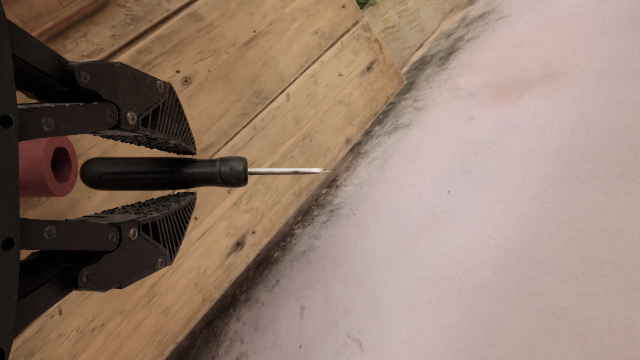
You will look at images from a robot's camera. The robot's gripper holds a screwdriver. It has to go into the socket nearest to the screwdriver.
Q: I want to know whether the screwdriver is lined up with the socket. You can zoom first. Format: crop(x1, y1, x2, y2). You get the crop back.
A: crop(0, 30, 240, 270)
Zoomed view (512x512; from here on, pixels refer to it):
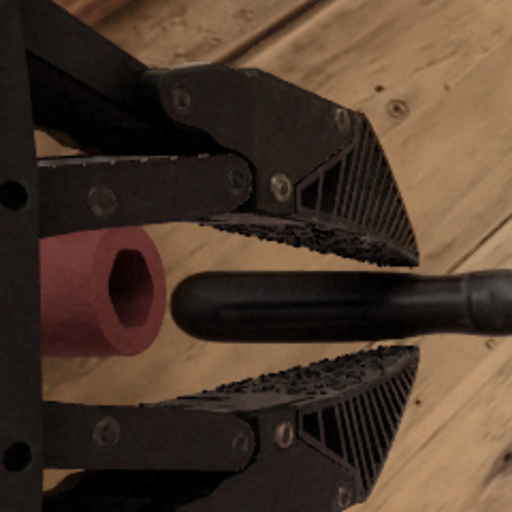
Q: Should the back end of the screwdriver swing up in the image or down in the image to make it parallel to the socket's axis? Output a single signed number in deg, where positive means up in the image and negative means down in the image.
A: 1
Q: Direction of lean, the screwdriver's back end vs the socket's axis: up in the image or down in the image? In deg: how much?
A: 1° down
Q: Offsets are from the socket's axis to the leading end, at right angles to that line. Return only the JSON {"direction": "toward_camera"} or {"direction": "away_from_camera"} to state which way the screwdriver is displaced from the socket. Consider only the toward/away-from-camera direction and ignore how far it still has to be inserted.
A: {"direction": "toward_camera"}
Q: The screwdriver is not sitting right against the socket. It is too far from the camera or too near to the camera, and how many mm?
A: Too near to the camera, by 8.4 mm.
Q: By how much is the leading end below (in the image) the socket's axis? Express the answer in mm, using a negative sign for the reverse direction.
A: 4.7
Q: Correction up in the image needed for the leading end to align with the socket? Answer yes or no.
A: yes
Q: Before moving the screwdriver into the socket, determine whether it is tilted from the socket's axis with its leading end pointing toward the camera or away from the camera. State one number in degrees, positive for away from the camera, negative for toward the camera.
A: -1
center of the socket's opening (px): [132, 288]
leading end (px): [173, 305]
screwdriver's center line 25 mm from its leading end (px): [279, 305]
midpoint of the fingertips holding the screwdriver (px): [397, 306]
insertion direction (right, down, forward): [-0.98, 0.02, -0.19]
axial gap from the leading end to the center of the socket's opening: 13.5 mm
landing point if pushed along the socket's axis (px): [114, 306]
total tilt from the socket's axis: 1°
